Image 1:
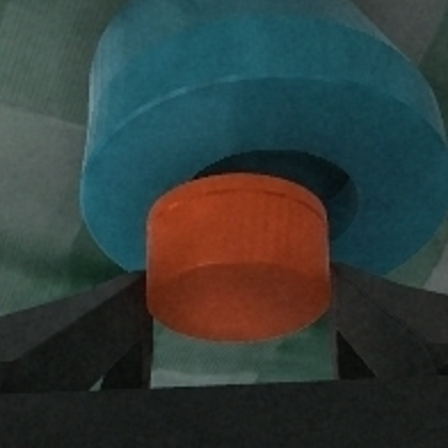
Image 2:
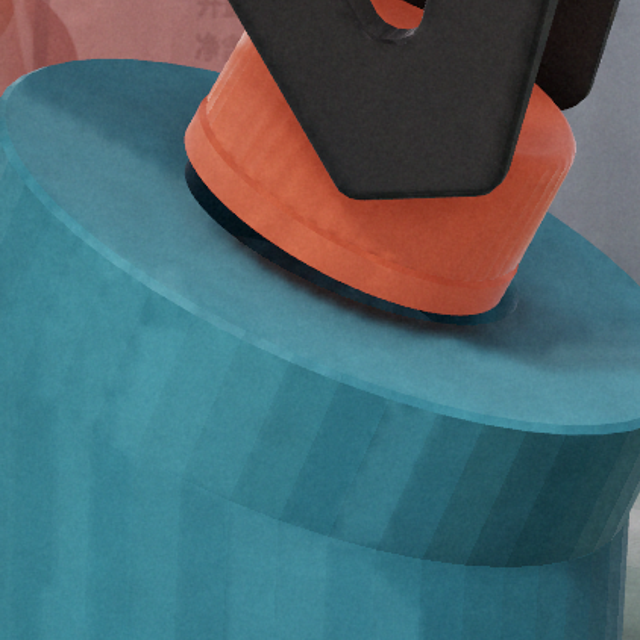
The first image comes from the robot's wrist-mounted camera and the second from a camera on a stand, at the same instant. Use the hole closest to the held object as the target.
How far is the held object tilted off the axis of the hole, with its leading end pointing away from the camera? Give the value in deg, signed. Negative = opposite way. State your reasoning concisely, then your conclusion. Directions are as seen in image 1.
Leading end at (237, 224)
10 mm back along its center line: (238, 272)
If it were straight, that would be at (238, 270)
The difference has a component of 2.8 px away from the camera
At about 3.15 px/mm, that's 2.8 / 3.15 = 0.9 mm
Its back end leans asin(0.9 / 10) = 5° that way, so its leading end points toward the camera
So: -5
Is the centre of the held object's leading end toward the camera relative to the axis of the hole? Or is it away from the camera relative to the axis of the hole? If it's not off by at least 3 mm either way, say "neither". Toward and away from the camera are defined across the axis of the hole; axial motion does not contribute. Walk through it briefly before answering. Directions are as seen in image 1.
Image 1: leading end at (237, 224), hole at (269, 208)
Image 2: leading end at (346, 212), hole at (353, 232)
Let g be the gap along the axis, d the offset away from image 1's camera, and s the offset to the right in image 1
s ≈ -6.0 mm
In image 1 it looks 2.5 mm out along the axis: 0.8 g + 0.6 d + 0.01 s = 2.5
In image 2 it looks -1.4 mm across the axis (right is positive): 0.99 d + 0.15 s = -1.4
Solving: g = 3.6 mm, d = -0.5 mm
So: neither
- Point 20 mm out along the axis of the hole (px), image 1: (274, 301)
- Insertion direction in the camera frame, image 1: [-0.05, -0.70, 0.71]
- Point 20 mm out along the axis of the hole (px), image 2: (434, 48)
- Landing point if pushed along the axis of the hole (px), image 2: (331, 246)
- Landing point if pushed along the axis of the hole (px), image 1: (237, 208)
